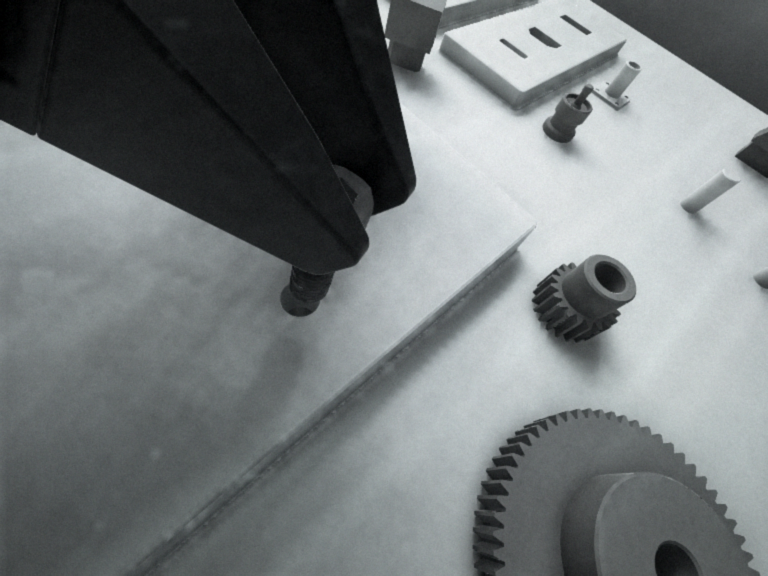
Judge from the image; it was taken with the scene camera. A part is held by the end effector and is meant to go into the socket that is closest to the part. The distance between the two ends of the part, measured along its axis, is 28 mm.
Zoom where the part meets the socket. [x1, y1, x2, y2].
[260, 240, 360, 340]
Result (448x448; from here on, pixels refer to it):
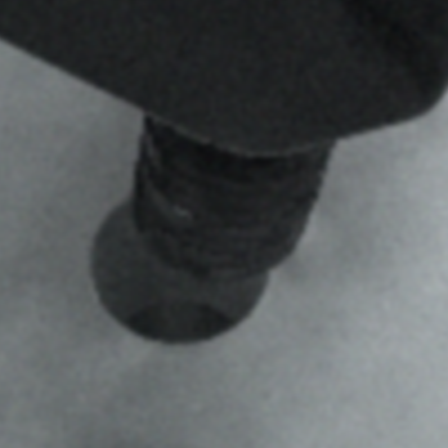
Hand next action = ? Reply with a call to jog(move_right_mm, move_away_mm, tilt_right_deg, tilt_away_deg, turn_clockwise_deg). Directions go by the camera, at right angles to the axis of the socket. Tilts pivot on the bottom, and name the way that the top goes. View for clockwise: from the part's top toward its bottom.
jog(-1.8, 1.6, -5, 0, 0)
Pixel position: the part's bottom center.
(219,208)
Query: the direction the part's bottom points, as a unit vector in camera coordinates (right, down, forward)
[-0.29, 0.48, 0.83]
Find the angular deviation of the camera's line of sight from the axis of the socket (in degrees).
27
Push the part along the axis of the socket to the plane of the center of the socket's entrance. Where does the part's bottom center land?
(214,291)
